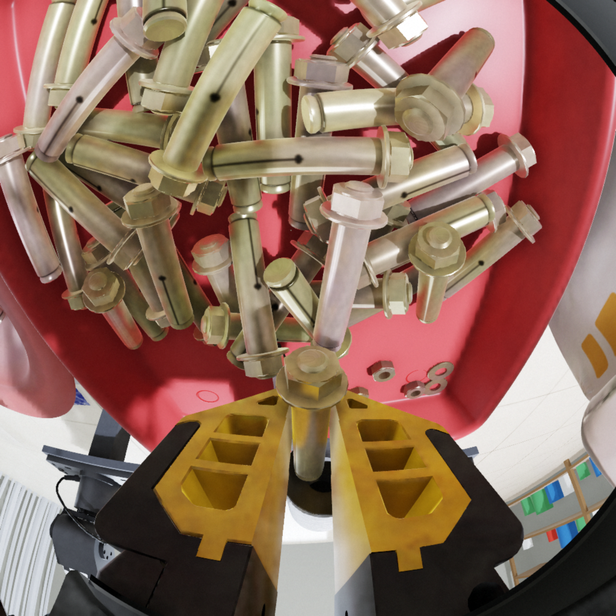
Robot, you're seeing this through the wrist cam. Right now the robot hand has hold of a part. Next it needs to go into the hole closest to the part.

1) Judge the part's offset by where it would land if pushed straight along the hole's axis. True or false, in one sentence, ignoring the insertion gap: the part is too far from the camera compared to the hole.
True, it is too far from the camera.
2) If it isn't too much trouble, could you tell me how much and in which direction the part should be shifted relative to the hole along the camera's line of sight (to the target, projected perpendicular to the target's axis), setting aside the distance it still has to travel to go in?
1.3 mm toward the camera
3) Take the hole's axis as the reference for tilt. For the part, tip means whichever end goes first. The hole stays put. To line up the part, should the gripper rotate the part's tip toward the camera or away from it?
Rotate the tip 8° away from the camera.
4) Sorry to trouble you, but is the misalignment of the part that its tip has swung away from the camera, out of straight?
No
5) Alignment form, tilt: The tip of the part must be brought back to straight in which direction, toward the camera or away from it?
The tip must be brought back 8° away from the camera.
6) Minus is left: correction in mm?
6.3 mm
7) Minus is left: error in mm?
-6.3 mm
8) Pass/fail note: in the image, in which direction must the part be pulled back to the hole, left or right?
Right
